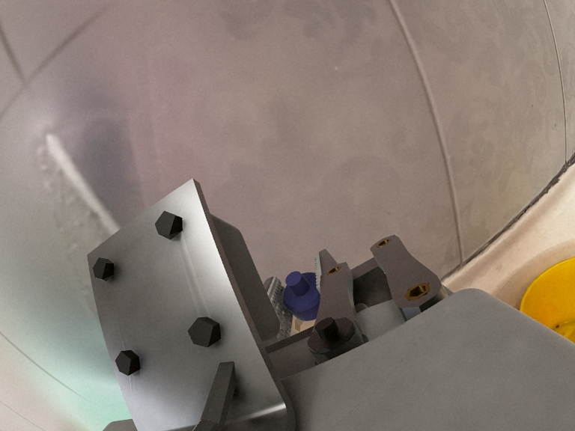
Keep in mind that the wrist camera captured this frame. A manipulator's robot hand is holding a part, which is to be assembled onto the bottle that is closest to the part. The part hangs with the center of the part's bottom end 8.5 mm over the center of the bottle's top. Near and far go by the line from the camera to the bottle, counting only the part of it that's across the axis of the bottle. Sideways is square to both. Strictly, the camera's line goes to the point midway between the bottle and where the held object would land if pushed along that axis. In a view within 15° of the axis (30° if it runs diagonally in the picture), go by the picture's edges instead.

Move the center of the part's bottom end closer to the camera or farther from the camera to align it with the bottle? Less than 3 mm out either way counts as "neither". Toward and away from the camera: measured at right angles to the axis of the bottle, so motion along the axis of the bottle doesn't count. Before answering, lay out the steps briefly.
Leading end at (311, 301), bottle at (307, 320)
Gap along the axis ≈ 8.5 mm
Pushed straight on, it lands at (317, 309)
Its miss has a component of 2.5 px farther from the camera
Scale that way ≈ 1.27 px/mm
Offset = 2.5 / 1.27 = 2.0 mm
=> neither
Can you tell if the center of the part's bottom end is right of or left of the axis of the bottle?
right
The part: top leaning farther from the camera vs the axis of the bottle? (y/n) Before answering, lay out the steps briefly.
If it were straight, the part would be seen about 46° from end-on
It's seen about 41° from end-on
Its top leans 46 - 41 = 5° closer to the camera, so its leading end points farther from the camera
=> no
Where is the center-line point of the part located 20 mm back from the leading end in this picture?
(295, 280)
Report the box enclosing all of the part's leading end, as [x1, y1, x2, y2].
[291, 282, 332, 321]
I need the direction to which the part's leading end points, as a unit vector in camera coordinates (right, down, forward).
[0.47, 0.71, 0.53]
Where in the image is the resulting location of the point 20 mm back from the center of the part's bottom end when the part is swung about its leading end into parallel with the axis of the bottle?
(294, 278)
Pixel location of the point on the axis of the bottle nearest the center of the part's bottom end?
(300, 312)
